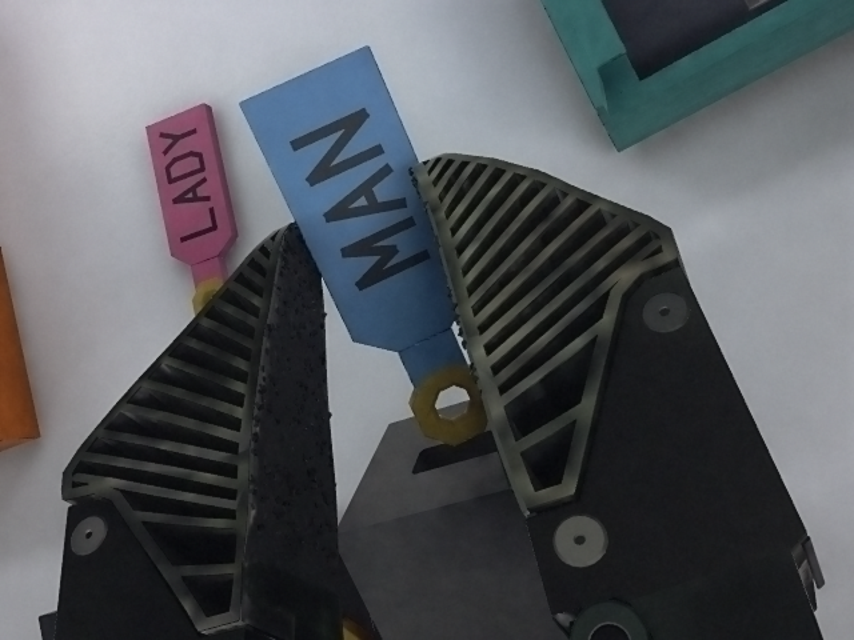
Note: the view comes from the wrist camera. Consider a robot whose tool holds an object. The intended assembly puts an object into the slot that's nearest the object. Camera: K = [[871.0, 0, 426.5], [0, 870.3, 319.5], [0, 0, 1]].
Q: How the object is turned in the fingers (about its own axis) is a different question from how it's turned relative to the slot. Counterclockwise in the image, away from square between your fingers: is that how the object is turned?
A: Yes
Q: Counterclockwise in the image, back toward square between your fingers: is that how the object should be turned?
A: No
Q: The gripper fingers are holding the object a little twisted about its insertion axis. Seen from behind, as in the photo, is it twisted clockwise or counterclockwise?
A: Counterclockwise
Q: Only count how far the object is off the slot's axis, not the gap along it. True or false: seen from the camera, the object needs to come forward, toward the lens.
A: False
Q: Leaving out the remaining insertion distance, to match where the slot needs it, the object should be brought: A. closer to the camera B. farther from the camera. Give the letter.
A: B
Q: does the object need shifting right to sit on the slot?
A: no
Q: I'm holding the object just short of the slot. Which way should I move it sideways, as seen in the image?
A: Left.
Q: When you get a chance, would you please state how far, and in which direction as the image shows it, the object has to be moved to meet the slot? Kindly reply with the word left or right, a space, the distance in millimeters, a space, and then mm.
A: left 1.7 mm
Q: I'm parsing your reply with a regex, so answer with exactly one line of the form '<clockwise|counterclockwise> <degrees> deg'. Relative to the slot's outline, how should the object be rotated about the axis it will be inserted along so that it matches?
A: clockwise 22.8 deg
